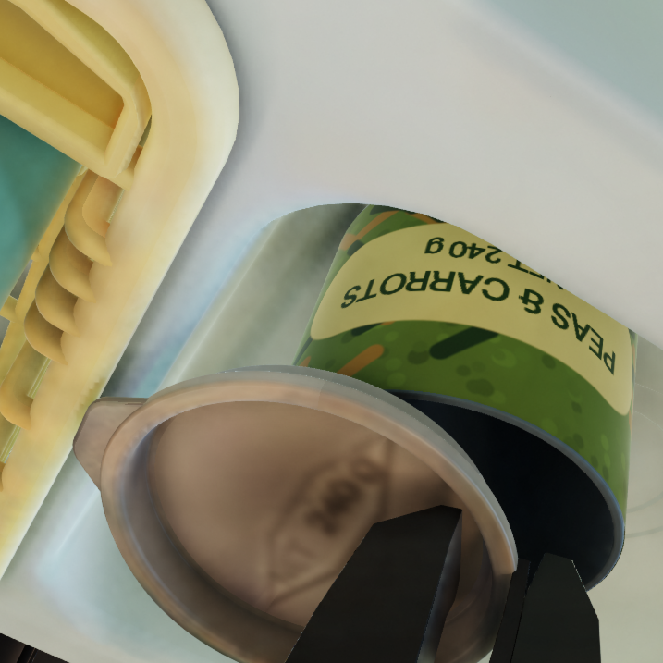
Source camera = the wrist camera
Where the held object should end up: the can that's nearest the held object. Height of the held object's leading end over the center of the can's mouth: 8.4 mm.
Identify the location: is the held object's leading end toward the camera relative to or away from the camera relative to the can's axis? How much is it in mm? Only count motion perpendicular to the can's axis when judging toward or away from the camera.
5.4 mm toward
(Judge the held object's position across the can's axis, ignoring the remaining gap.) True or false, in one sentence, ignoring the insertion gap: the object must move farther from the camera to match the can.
True, it must move farther from the camera.
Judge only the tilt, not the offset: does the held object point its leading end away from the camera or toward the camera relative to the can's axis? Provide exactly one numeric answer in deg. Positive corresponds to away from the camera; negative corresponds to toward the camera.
11.6
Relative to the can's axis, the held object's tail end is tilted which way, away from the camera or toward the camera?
Toward
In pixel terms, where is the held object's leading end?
[318, 514]
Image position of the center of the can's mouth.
[431, 519]
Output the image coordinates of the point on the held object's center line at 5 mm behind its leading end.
[308, 536]
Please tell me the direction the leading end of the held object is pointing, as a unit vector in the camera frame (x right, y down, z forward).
[0.23, -0.59, 0.78]
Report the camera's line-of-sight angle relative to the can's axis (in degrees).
56.8
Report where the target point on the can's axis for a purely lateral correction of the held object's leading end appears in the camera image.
[421, 561]
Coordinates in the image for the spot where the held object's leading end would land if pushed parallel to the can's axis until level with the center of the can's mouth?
[331, 472]
